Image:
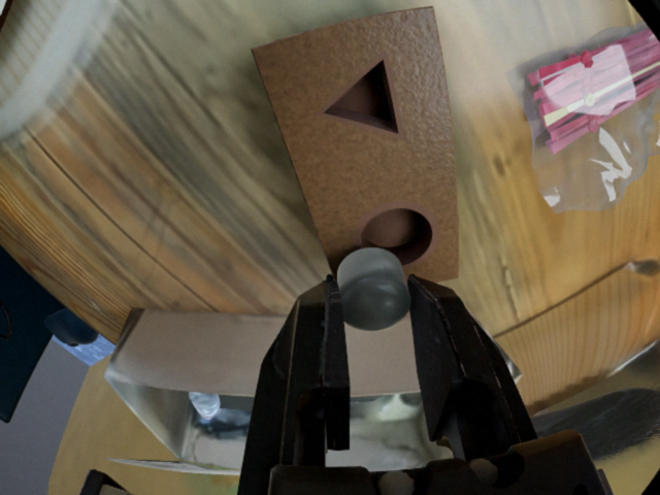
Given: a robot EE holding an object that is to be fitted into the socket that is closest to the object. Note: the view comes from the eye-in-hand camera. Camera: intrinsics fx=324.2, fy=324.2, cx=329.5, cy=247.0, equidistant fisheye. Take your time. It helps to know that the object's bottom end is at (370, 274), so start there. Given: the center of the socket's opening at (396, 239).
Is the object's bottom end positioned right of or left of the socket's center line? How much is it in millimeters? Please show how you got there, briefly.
Leading end at (370, 274), socket at (396, 239)
Gap along the axis ≈ 3.8 mm
Pushed straight in, it lands at (369, 266)
Its miss has a component of 31.8 px left
Scale that way ≈ 3.02 px/mm
Offset = 31.8 / 3.02 = 10.5 mm
Final answer: left, 10.5 mm

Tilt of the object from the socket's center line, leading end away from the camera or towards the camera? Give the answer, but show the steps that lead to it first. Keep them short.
If it were straight, the object would be seen about 44° from end-on
It's seen about 37° from end-on
Its tail end leans 44 - 37 = 7° towards the camera, so its leading end points away from the camera
Final answer: away

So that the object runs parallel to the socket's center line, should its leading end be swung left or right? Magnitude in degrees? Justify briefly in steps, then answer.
Leading end at (370, 274)
10 mm back along its center line: (372, 293)
If it were straight, that would be at (372, 296)
The difference has a component of 0.8 px right
At about 3.24 px/mm, that's 0.8 / 3.24 = 0.2 mm
Its tail end leans asin(0.2 / 10) = 1° that way, so its leading end points left
Final answer: right, 1°

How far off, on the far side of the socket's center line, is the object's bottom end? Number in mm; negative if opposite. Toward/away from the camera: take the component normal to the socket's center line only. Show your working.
Leading end at (370, 274), socket at (396, 239)
Gap along the axis ≈ 3.8 mm
Pushed straight in, it lands at (369, 266)
Its miss has a component of 22.1 px away from the camera
Scale that way ≈ 2.3 px/mm
Offset = 22.1 / 2.3 = 9.6 mm
Final answer: 9.6

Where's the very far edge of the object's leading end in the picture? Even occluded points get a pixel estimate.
(375, 298)

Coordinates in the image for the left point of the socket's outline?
(360, 245)

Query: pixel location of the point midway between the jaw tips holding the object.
(370, 283)

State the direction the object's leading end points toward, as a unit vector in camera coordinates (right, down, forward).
[0.02, -0.53, 0.85]

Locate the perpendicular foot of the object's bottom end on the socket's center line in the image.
(398, 246)
